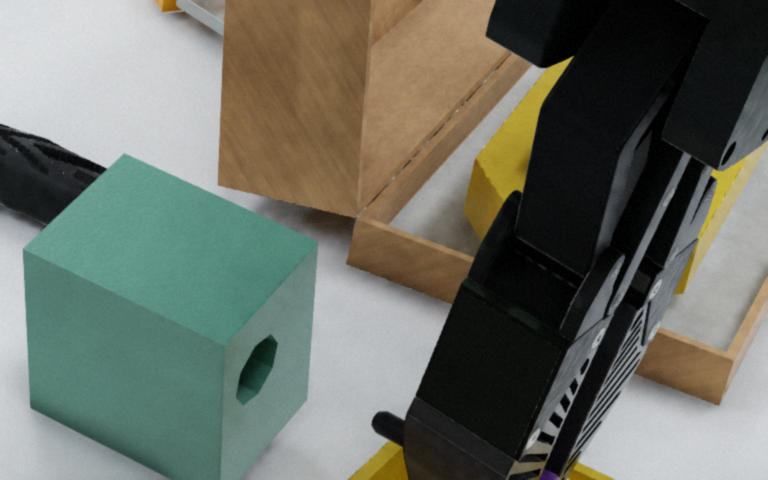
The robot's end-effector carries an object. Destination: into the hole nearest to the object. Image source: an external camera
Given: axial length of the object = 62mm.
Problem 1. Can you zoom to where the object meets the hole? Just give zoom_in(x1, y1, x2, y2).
zoom_in(160, 200, 440, 480)
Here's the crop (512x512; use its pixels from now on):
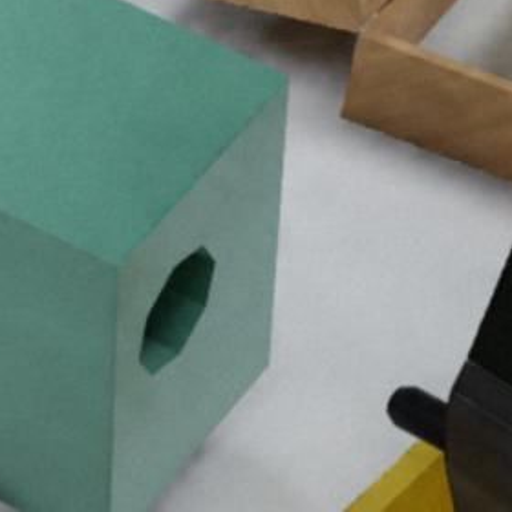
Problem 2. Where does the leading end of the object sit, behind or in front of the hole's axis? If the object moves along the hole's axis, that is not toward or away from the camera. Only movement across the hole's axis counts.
behind
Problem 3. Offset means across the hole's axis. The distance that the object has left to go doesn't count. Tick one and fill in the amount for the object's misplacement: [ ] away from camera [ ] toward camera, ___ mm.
Away from camera, 1.7 mm
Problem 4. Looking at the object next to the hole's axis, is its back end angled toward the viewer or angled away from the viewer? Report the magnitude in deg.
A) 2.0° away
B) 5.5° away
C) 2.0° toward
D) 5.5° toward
C
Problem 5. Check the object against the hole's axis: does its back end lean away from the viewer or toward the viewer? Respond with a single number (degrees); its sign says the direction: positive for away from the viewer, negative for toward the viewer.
-2.0
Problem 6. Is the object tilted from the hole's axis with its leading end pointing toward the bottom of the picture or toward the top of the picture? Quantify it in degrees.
2.5° up
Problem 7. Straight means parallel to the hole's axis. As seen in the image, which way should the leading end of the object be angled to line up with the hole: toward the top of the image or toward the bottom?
bottom
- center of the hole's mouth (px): [177, 310]
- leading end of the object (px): [393, 399]
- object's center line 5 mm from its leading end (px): [425, 417]
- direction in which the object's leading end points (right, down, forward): [-0.83, -0.42, 0.36]
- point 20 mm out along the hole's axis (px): [305, 372]
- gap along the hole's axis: 32.1 mm
